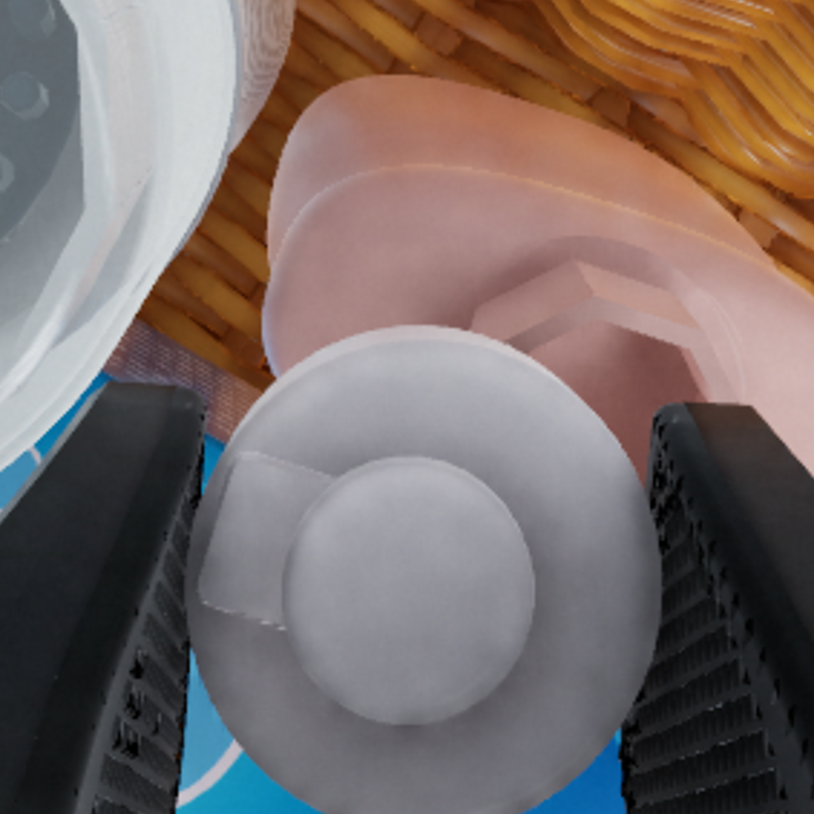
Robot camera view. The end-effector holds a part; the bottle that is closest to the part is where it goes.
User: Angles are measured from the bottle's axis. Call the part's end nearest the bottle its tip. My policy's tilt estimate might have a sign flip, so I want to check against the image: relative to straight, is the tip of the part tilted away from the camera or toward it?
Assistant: The tip is tilted away from the camera.
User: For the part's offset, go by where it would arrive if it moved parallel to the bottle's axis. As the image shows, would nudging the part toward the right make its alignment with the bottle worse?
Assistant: No
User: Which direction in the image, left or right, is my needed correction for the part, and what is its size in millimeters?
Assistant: Right, 12.9 mm
